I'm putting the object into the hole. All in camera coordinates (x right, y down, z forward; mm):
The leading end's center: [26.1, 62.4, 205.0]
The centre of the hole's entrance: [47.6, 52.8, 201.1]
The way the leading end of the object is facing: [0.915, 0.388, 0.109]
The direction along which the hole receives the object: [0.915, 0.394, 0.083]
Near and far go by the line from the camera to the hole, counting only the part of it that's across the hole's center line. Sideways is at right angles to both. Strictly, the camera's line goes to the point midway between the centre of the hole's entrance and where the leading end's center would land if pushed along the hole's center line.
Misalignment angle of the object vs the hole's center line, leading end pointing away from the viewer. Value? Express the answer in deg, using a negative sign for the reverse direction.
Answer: 1
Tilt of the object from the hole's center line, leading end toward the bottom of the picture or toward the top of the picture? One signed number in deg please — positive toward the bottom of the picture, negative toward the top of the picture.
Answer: -1
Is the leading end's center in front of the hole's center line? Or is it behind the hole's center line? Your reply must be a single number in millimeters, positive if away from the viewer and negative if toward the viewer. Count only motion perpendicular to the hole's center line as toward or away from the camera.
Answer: 8.4
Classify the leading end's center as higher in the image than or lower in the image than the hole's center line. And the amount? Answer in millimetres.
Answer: 16.0 mm lower
